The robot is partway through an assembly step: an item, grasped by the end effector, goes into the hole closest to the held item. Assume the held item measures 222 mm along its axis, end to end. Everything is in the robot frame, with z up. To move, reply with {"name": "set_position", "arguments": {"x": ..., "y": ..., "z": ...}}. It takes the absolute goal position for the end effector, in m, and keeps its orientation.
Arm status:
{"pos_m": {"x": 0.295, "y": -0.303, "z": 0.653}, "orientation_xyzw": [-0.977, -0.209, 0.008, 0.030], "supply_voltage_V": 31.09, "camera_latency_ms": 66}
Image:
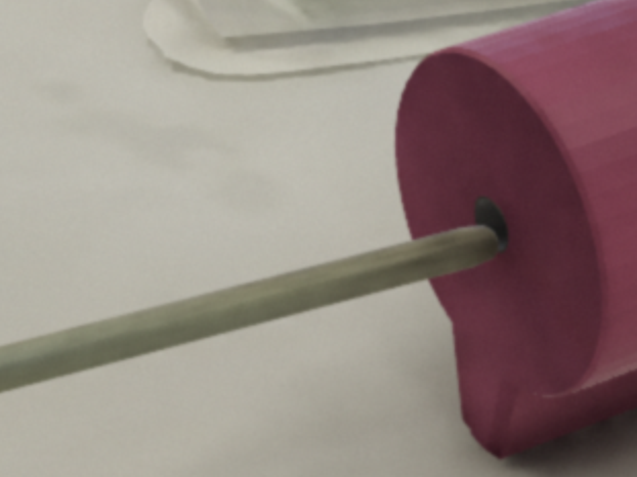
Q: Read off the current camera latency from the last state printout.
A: 66 ms
